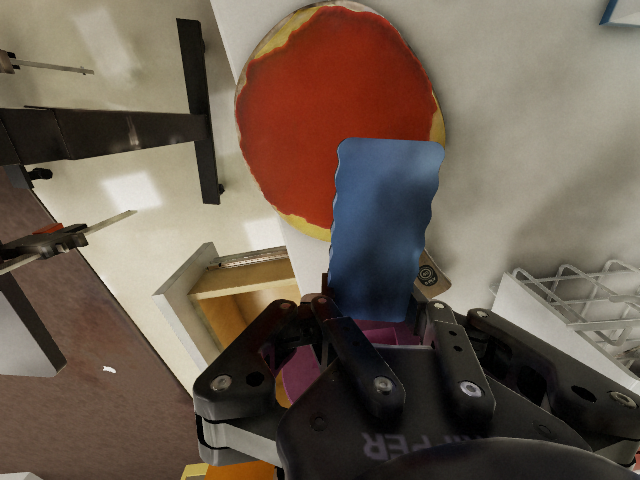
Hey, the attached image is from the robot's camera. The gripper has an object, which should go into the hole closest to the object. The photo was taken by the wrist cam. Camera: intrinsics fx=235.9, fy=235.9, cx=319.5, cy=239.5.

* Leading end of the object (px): (364, 310)
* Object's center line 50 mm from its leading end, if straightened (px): (350, 247)
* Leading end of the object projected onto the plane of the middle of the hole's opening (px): (367, 326)
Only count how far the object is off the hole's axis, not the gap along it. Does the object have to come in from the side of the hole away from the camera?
Yes
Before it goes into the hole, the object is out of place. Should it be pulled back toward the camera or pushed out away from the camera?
Pulled back
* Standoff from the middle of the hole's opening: 15.5 mm
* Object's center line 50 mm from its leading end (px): (373, 241)
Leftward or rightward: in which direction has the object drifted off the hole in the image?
Rightward
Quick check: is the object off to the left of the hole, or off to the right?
It's off to the right.
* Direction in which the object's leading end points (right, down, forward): [-0.05, 0.93, 0.36]
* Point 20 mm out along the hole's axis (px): (348, 325)
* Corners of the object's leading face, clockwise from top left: (330, 298), (394, 303), (403, 323), (329, 318)
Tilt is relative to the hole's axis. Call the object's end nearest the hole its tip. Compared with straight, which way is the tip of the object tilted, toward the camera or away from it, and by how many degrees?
Toward the camera, 5.4°
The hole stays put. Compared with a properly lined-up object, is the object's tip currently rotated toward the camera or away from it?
The tip is rotated 5.4° toward the camera.
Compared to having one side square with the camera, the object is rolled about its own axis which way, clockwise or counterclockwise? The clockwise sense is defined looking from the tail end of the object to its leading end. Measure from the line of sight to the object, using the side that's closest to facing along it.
Counterclockwise
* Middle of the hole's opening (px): (354, 346)
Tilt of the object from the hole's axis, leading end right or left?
Left
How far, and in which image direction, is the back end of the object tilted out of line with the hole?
16.6° to the right
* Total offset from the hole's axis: 18.5 mm
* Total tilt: 17.5°
